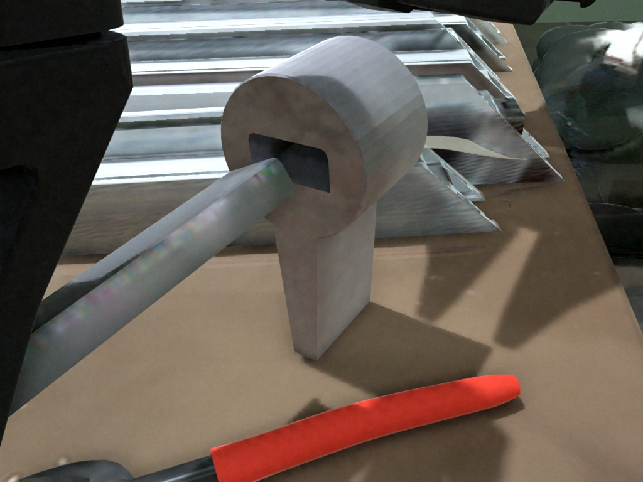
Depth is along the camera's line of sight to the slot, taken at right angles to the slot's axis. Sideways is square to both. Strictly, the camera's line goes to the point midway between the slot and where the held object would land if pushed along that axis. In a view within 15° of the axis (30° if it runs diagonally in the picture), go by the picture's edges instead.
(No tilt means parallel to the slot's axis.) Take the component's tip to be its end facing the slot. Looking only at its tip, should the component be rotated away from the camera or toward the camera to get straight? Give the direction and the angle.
Away from the camera, 6.9°

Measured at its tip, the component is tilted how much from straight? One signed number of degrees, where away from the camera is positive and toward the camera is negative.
-6.9°

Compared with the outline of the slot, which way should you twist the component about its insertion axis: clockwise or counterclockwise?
Twist it clockwise.
